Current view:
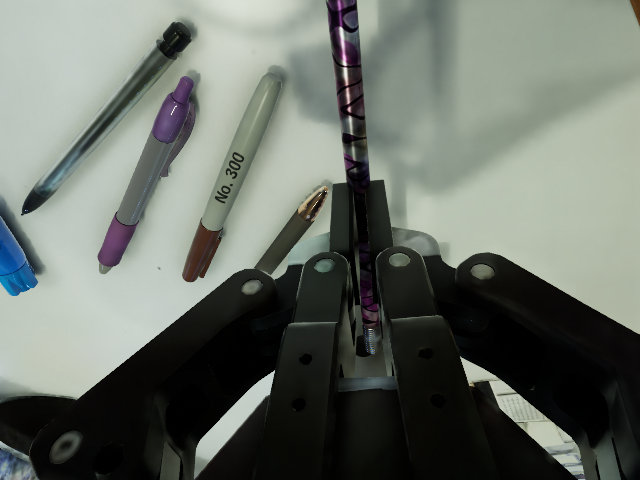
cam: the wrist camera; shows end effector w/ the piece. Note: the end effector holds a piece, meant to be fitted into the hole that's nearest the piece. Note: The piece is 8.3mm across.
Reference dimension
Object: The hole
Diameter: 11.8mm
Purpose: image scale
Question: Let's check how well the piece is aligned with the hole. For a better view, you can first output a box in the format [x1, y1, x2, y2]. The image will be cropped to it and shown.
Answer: [310, 270, 410, 370]
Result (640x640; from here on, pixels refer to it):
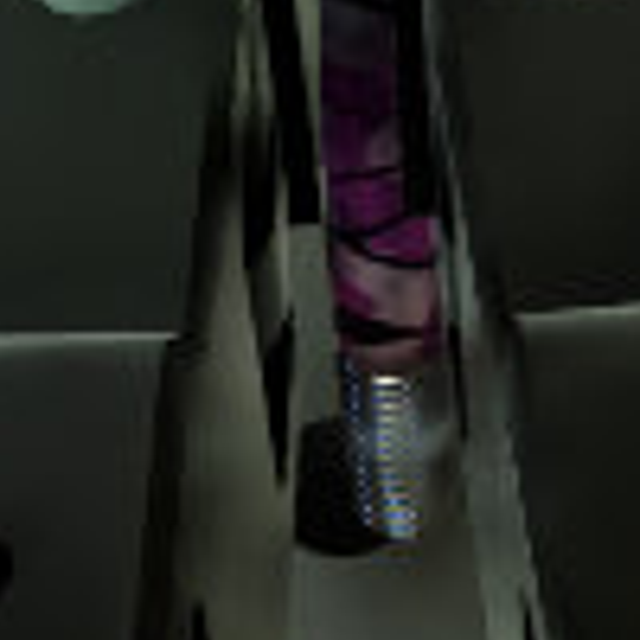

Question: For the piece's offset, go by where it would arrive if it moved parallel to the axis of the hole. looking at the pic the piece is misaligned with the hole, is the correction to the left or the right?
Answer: to the left
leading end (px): [409, 500]
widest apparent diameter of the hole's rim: 161 px
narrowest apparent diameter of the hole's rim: 140 px

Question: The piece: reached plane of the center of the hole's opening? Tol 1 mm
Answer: yes

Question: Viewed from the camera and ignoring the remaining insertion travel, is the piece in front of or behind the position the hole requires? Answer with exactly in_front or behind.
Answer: in_front

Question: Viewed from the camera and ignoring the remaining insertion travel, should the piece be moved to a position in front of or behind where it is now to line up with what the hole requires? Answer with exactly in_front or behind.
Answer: behind
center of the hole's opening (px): [342, 485]

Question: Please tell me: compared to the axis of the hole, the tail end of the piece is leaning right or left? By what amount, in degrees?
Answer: right, 0.5°
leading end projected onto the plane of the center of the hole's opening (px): [409, 503]
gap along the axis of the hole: 0 mm
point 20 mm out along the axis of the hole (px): [320, 325]

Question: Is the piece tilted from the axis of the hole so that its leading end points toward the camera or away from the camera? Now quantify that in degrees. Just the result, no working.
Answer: toward, 4.9°
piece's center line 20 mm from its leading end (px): [392, 319]
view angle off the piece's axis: 36.7°
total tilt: 5.0°
